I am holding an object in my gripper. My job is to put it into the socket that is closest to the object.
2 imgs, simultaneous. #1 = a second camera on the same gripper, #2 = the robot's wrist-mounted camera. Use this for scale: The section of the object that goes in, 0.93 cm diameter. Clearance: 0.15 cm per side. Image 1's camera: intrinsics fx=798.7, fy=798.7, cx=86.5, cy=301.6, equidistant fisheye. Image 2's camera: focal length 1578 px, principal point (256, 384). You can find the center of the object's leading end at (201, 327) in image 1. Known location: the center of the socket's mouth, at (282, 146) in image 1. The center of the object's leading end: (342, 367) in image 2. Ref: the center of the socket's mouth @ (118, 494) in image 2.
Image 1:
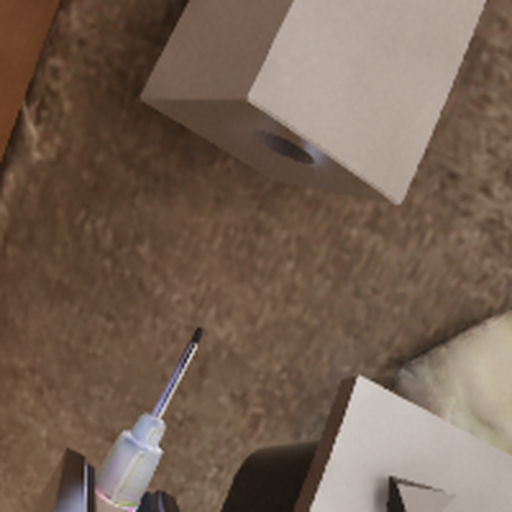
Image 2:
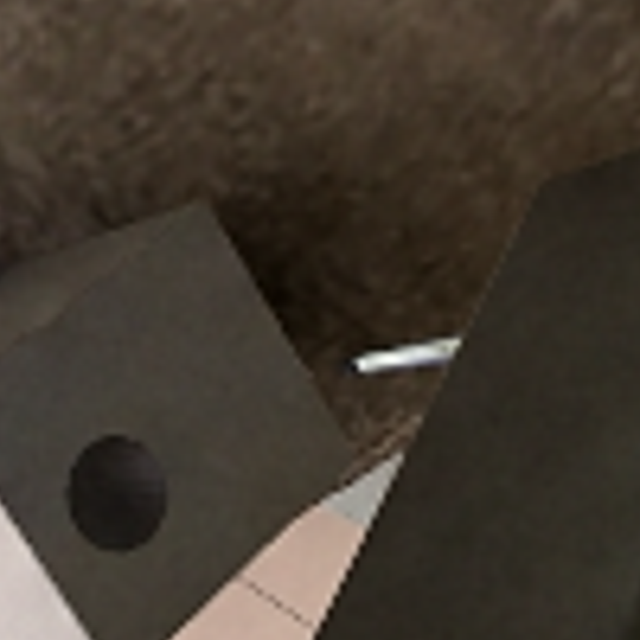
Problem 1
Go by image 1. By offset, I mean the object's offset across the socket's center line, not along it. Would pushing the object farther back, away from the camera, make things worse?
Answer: Yes

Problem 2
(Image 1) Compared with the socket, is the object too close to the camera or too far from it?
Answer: Too far

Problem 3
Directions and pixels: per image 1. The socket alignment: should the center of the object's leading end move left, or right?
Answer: left

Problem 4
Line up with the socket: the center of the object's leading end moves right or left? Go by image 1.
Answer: left

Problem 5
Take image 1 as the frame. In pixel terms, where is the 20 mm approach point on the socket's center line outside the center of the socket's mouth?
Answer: (232, 249)

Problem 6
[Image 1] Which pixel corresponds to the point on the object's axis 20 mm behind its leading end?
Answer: (152, 423)

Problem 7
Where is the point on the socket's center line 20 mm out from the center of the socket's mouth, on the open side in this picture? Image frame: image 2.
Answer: (227, 484)

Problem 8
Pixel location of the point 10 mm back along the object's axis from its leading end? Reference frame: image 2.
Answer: (416, 354)

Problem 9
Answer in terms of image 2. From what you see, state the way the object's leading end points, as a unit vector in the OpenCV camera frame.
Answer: [-0.59, 0.10, 0.80]

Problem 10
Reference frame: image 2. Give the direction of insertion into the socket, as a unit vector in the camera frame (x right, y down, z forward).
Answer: [-0.59, 0.10, 0.80]

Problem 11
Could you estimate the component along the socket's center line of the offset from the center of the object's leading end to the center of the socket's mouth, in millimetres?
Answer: 34

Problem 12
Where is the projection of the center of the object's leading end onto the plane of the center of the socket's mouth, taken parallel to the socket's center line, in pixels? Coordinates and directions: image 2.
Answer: (138, 403)

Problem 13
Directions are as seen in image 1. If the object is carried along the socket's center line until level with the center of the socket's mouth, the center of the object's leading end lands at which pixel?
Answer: (283, 160)

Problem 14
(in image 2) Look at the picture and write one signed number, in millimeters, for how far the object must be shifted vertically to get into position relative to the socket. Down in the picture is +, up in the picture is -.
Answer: +9 mm

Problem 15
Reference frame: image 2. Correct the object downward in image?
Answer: Yes
